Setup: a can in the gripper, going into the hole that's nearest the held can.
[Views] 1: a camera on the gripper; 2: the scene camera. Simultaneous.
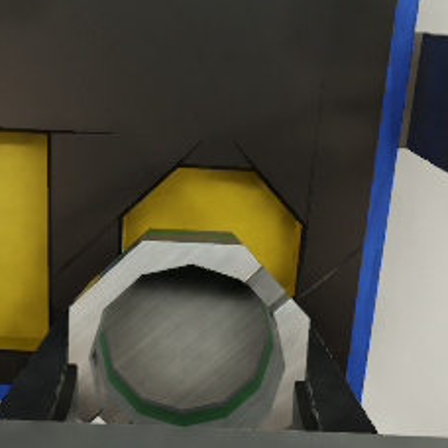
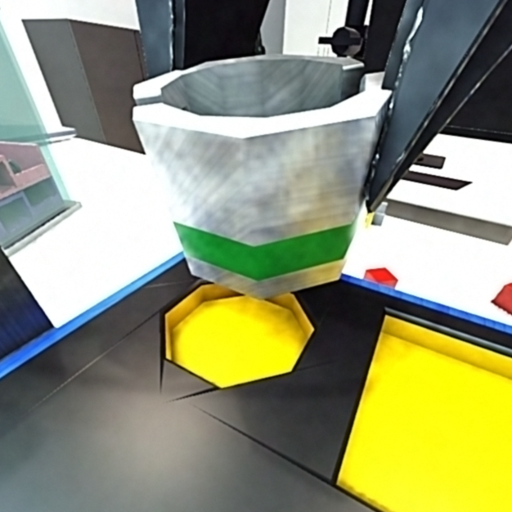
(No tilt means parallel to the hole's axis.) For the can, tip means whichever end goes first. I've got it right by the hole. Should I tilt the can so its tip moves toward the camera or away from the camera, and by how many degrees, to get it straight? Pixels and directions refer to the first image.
Tip toward the camera, 12°

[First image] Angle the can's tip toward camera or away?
toward

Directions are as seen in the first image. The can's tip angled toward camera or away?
away

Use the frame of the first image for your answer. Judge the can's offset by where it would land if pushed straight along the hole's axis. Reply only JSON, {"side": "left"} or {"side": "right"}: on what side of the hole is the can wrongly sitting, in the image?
{"side": "left"}

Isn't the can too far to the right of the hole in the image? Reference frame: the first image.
No

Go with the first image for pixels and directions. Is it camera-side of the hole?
No.

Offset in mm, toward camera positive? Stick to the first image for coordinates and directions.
-6.2 mm

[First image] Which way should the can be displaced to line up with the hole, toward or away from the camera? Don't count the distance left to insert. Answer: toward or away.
toward
